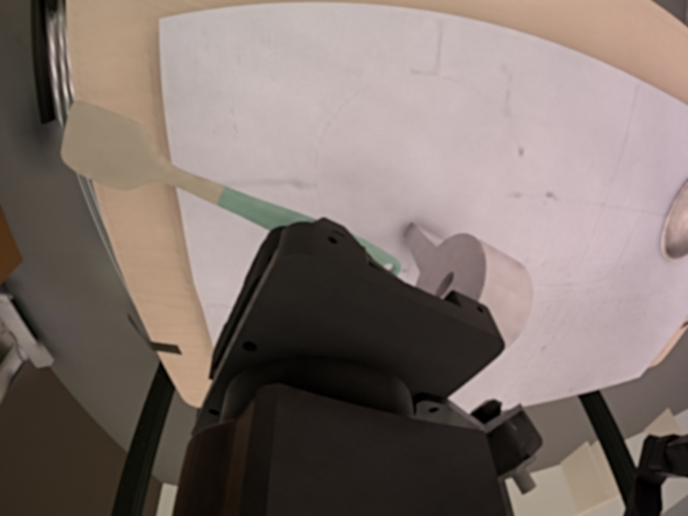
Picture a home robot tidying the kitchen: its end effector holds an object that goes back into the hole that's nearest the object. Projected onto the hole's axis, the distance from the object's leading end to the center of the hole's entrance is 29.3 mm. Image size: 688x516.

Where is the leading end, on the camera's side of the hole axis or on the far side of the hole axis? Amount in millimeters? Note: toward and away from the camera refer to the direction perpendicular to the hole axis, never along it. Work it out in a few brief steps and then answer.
Leading end at (399, 272), hole at (444, 285)
Gap along the axis ≈ 29.3 mm
Pushed straight in, it lands at (438, 288)
Its miss has a component of 4.2 px away from the camera
Scale that way ≈ 0.91 px/mm
Offset = 4.2 / 0.91 = 4.6 mm
=> 4.6 mm to the far side
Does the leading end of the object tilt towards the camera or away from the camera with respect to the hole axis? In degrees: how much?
0°
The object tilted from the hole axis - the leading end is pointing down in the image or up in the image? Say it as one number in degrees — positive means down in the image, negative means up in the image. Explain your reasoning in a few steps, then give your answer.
Leading end at (399, 272)
50 mm back along its center line: (320, 238)
If it were straight, that would be at (320, 239)
The difference has a component of 1.3 px up in the image
At about 1.9 px/mm, that's 1.3 / 1.9 = 0.7 mm
Its rear end leans asin(0.7 / 50) = 1° that way, so its leading end points down in the image
=> +1
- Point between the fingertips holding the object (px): (324, 238)
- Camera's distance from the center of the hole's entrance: 20.6 cm
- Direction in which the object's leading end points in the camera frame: [0.88, 0.37, 0.29]
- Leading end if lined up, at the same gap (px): (405, 268)
